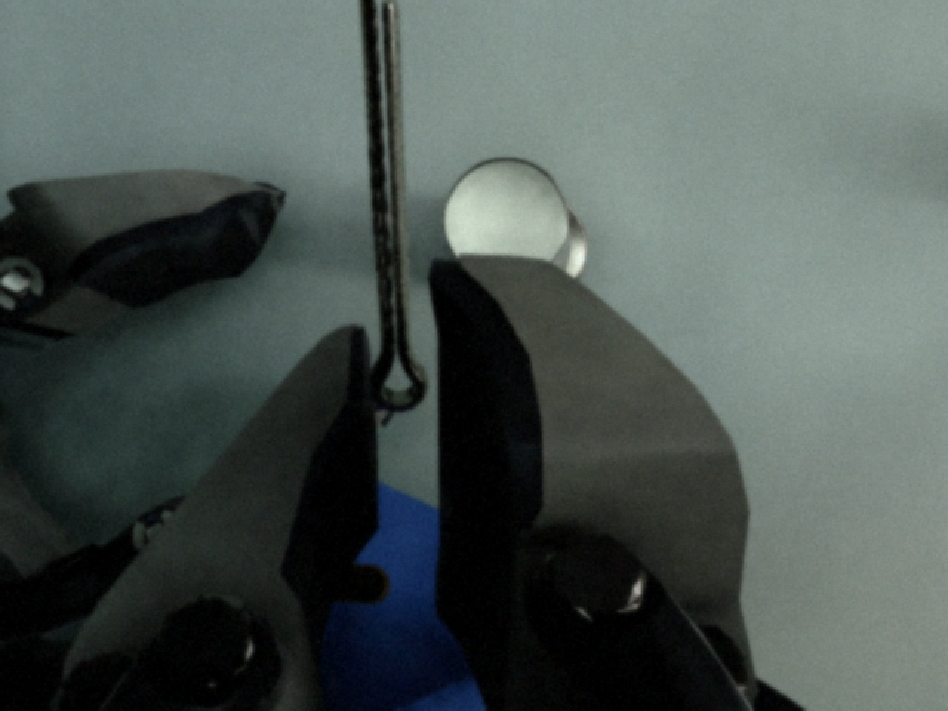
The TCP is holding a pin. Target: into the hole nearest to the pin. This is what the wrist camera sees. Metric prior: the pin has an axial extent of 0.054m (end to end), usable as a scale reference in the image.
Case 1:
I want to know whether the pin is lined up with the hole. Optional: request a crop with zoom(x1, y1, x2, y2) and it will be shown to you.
zoom(110, 221, 600, 711)
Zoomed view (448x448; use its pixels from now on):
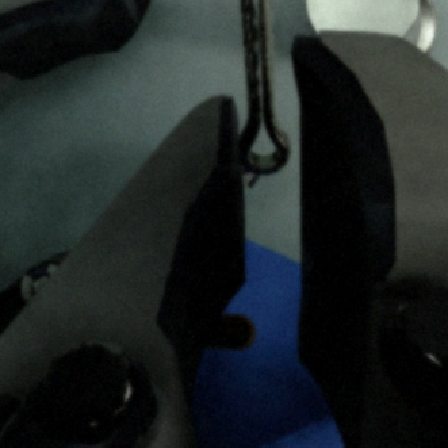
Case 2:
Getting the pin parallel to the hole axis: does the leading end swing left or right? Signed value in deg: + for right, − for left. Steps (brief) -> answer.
Leading end at (264, 172)
20 mm back along its center line: (258, 47)
If it were straight, that would be at (284, 49)
The difference has a component of 25.9 px left
At about 7.65 px/mm, that's 25.9 / 7.65 = 3.4 mm
Its tail end leans asin(3.4 / 20) = 10° that way, so its leading end points right
Answer: -10
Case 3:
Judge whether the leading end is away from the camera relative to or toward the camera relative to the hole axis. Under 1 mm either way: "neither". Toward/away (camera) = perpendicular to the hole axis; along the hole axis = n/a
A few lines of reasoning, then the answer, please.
Leading end at (264, 172), hole at (217, 330)
Gap along the axis ≈ 29.9 mm
Pushed straight in, it lands at (241, 323)
Its miss has a component of 9.9 px away from the camera
Scale that way ≈ 4.59 px/mm
Offset = 9.9 / 4.59 = 2.2 mm
Answer: Away
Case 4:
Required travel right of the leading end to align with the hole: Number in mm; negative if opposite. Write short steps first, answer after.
Leading end at (264, 172), hole at (217, 330)
Gap along the axis ≈ 29.9 mm
Pushed straight in, it lands at (241, 323)
Its miss has a component of 22.9 px right
Scale that way ≈ 6.33 px/mm
Offset = 22.9 / 6.33 = 3.6 mm
Answer: -3.6
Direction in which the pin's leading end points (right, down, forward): [0.00, 0.85, 0.53]
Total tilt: 10°
